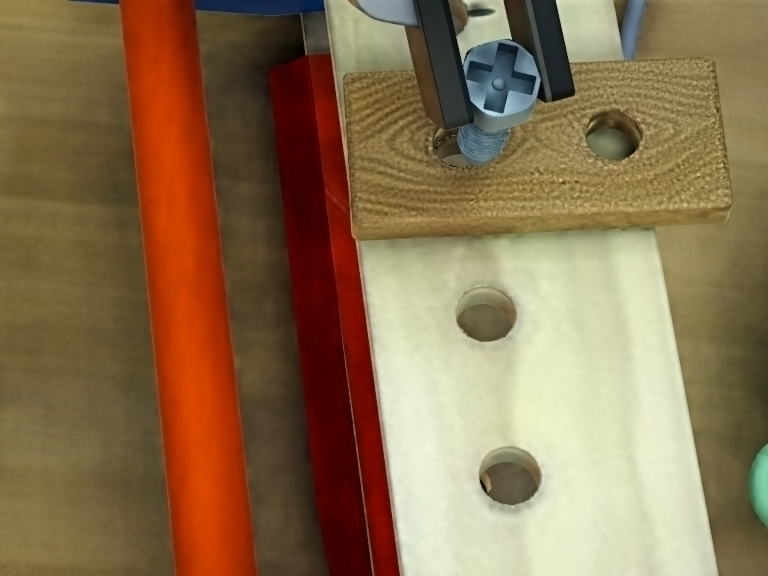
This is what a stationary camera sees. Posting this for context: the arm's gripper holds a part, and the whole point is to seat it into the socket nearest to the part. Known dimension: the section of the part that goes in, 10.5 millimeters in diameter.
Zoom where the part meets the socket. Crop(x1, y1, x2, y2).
crop(370, 60, 560, 250)
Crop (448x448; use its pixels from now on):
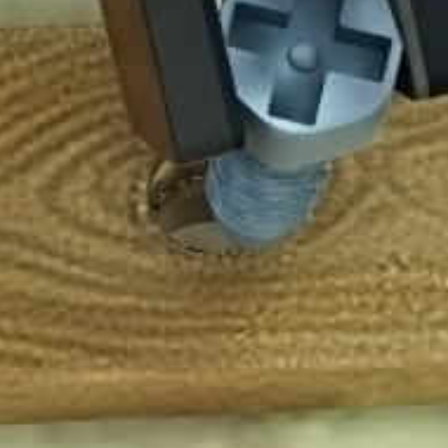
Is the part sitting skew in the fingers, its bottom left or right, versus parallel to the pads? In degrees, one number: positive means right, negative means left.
0
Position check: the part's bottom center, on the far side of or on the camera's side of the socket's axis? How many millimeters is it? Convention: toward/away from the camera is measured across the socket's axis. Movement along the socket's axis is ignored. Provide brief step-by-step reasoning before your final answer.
Bottom at (254, 211), socket at (212, 190)
Gap along the axis ≈ 4.6 mm
Pushed straight in, it lands at (252, 232)
Its miss has a component of 37.5 px towards the camera
Scale that way ≈ 8.93 px/mm
Offset = 37.5 / 8.93 = 4.2 mm
So: camera's side, 4.2 mm
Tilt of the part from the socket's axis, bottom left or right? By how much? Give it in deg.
left, 3°
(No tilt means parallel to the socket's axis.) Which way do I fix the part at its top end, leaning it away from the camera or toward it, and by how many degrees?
Away from the camera, 10°
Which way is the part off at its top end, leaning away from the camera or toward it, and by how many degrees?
Toward the camera, 10°
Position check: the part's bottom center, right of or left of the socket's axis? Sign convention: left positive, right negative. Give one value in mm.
-4.4
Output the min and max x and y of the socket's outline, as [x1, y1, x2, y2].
[146, 131, 278, 249]
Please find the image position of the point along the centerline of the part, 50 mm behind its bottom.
(306, 49)
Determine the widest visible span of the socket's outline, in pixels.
133 px
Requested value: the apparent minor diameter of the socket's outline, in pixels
116 px
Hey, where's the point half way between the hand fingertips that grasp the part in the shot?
(305, 105)
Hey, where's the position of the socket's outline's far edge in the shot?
(219, 131)
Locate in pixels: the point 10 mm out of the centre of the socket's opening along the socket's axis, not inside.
(217, 143)
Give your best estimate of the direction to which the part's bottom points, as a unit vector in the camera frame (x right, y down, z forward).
[-0.06, 0.24, 0.97]
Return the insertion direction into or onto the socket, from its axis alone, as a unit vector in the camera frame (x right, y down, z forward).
[-0.02, 0.41, 0.91]
